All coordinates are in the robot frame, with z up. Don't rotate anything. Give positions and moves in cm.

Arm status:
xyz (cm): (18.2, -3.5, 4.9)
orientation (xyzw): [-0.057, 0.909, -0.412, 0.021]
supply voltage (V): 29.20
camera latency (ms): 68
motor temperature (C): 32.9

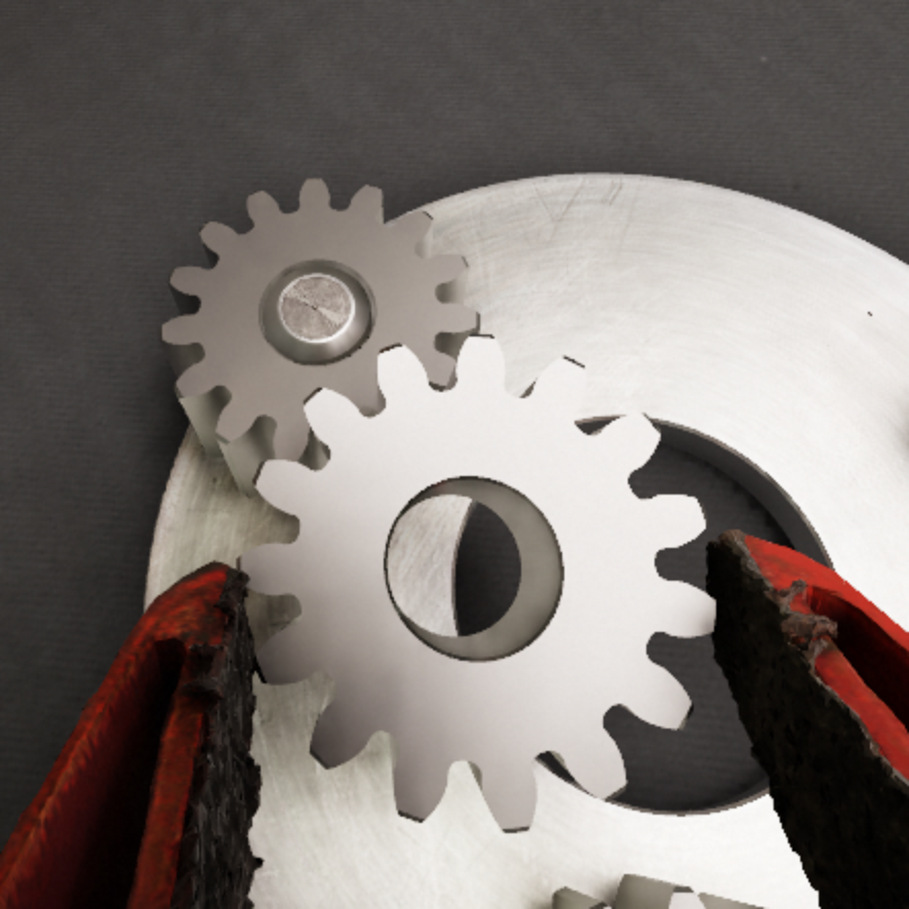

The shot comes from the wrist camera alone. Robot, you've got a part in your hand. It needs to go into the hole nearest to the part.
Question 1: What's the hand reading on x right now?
18.2
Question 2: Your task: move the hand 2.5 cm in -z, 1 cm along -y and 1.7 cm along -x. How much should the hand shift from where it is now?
(-1.7, -1.0, -2.5)
